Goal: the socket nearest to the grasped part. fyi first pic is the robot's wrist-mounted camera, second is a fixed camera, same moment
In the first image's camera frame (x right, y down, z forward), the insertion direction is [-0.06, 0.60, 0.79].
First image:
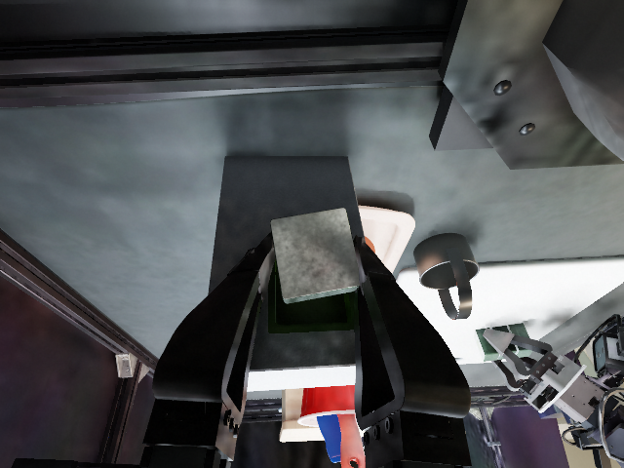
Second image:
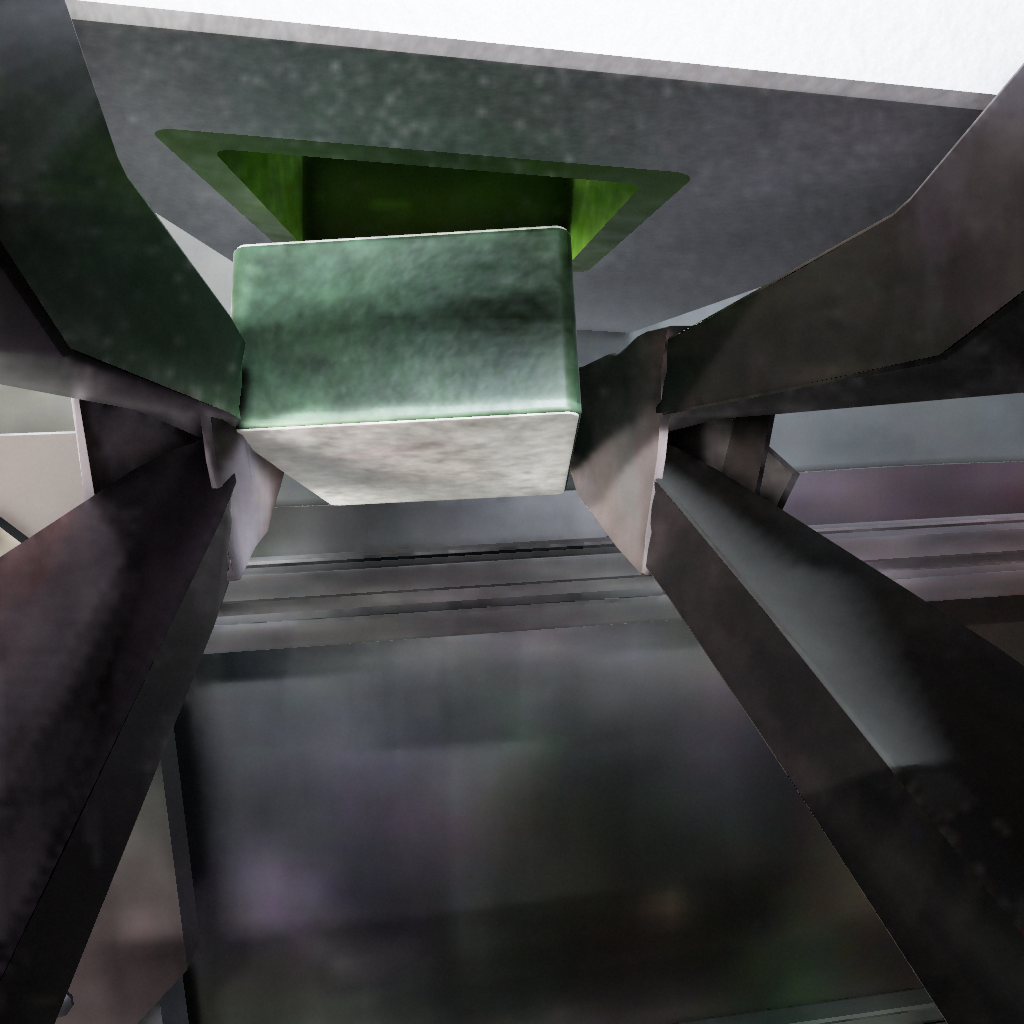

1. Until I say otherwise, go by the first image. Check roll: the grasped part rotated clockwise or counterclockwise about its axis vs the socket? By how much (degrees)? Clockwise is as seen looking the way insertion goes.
7 deg counterclockwise
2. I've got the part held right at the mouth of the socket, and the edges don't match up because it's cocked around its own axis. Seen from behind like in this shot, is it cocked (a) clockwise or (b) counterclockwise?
b
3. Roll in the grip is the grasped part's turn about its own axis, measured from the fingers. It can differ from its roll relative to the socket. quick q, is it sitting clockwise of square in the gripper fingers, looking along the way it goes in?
no
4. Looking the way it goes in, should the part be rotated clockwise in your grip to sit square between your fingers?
Yes
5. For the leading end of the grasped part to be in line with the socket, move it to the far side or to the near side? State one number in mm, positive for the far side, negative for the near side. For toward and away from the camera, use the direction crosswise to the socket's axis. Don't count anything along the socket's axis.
-10.6
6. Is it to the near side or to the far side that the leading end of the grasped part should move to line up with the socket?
Near side
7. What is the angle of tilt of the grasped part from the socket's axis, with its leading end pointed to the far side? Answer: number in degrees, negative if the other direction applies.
21
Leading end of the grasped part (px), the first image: (313, 261)
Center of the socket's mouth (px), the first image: (311, 288)
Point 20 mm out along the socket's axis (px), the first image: (314, 267)
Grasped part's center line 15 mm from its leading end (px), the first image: (314, 254)
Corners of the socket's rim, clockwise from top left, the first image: (274, 257), (342, 255), (352, 322), (275, 325)
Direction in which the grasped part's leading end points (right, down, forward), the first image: [-0.03, 0.28, 0.96]
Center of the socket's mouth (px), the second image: (436, 223)
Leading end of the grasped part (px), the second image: (426, 315)
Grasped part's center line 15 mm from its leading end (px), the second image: (428, 423)
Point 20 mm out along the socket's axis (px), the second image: (431, 399)
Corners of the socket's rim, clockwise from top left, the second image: (210, 148), (642, 184), (566, 266), (304, 248)
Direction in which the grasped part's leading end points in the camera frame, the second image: [-0.04, -0.98, 0.19]
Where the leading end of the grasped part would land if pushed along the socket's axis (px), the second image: (428, 243)
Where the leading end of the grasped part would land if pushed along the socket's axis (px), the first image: (312, 270)
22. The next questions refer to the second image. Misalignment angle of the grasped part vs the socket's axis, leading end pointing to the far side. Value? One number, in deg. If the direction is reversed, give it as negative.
21
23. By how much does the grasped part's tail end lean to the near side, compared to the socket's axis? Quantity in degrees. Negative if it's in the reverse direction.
21
